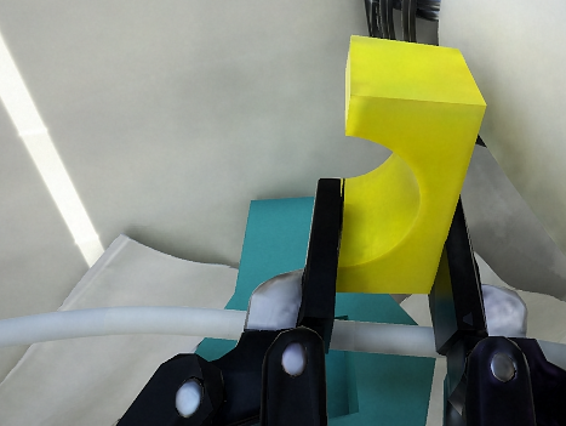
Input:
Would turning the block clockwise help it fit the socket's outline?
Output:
No.
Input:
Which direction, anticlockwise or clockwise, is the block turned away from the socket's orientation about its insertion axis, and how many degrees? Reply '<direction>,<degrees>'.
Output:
clockwise,10.6
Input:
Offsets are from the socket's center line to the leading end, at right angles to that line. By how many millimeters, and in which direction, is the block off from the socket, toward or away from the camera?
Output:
3.1 mm away from the camera
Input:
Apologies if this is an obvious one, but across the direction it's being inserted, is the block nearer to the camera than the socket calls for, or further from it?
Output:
further
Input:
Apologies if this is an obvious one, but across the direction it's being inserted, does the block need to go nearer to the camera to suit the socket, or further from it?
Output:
nearer
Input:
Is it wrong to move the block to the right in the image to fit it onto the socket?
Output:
Yes
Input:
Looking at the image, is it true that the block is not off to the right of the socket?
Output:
No
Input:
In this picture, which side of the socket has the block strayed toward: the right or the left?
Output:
It has strayed toward the right.
